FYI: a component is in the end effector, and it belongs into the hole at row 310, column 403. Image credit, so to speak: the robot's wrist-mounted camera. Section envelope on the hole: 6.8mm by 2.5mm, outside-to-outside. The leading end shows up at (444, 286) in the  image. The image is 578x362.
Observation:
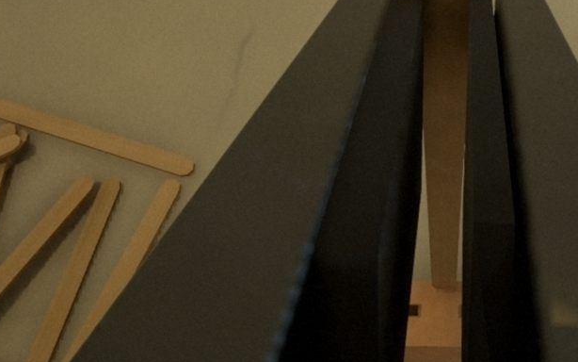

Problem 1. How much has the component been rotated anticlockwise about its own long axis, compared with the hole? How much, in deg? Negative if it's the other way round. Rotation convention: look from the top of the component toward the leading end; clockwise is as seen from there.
-2
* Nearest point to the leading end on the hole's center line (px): (403, 307)

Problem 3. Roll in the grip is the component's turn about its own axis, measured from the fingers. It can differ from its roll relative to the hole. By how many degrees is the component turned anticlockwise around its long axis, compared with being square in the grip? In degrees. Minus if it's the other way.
-2

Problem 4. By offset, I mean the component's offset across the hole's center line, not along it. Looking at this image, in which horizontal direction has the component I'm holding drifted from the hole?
To the right.

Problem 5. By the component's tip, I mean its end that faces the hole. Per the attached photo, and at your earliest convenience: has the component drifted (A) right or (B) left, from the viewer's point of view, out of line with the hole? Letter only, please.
A
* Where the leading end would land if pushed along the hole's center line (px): (444, 289)

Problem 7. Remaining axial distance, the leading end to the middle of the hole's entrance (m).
Unclear when looking along the axis: roughly 0.0000 to 0.0140 m. A look from the side would settle it.
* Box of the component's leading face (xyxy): [434, 283, 453, 290]

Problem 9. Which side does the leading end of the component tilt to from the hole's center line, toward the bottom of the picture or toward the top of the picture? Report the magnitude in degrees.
Up, 1 degree

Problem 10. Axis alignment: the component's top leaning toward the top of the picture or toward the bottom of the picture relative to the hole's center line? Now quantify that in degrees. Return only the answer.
Down, 1 degree

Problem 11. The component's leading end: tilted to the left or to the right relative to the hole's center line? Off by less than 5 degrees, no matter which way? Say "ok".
ok

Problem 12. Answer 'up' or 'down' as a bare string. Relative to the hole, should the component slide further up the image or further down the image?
down

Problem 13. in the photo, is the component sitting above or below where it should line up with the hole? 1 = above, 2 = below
1
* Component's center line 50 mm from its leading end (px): (444, 220)
